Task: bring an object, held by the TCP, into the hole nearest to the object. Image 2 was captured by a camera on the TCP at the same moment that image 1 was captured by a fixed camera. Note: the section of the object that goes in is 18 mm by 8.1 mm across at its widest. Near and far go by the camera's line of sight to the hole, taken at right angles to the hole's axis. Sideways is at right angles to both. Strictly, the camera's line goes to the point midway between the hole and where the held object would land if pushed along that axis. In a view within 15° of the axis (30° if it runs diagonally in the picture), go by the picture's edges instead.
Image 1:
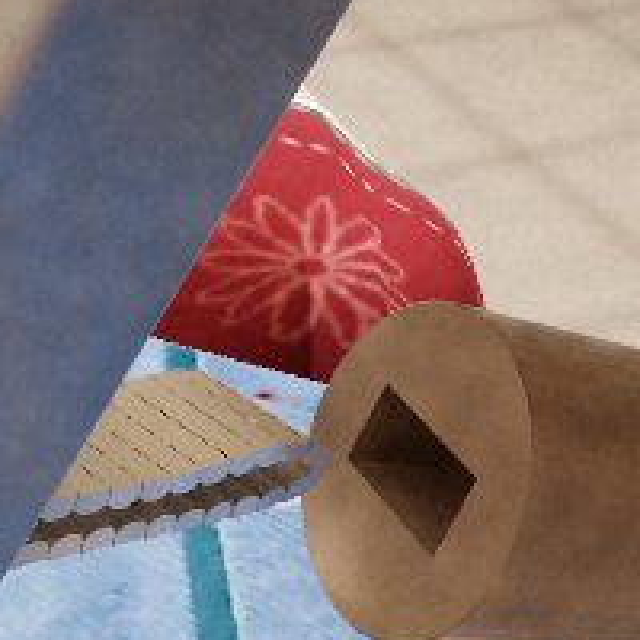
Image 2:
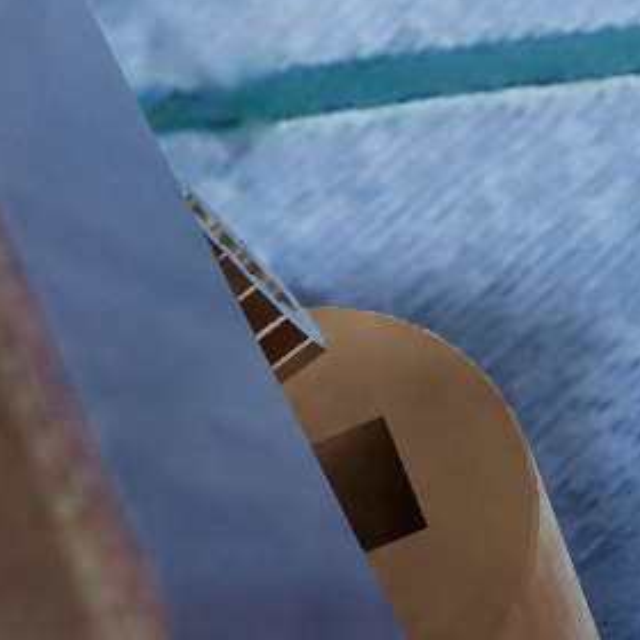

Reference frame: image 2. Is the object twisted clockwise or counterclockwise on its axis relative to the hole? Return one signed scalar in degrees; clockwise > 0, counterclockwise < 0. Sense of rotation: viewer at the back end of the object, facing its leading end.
-7
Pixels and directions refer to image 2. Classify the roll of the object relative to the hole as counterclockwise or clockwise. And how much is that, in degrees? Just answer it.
7 deg counterclockwise
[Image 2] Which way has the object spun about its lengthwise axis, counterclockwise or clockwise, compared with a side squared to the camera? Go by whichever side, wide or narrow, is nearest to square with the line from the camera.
Clockwise
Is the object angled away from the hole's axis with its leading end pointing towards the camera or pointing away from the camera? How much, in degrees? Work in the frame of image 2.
9 deg towards
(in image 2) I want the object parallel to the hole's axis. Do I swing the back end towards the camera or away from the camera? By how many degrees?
9 deg towards
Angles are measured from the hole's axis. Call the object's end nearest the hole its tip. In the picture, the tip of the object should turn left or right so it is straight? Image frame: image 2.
left
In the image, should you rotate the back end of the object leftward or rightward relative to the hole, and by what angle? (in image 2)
Rightward, 13°
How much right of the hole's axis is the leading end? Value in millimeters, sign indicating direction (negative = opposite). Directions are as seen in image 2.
0.3
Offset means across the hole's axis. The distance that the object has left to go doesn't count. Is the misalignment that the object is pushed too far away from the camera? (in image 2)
No
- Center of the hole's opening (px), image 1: [409, 467]
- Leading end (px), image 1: [273, 429]
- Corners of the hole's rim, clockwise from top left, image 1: [387, 382], [477, 479], [432, 558], [346, 457]
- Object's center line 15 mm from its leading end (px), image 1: [169, 447]
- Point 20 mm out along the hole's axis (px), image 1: [276, 450]
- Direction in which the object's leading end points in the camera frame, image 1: [0.52, 0.01, 0.86]
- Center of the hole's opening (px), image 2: [287, 518]
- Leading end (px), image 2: [228, 409]
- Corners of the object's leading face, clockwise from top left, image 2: [126, 459], [313, 317], [335, 357], [143, 502]
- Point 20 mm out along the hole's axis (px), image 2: [217, 397]
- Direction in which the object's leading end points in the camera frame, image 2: [0.54, 0.61, 0.58]
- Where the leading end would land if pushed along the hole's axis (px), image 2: [302, 537]
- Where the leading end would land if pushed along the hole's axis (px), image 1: [414, 449]
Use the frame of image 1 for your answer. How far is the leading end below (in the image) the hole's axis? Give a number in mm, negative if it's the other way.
-2.2
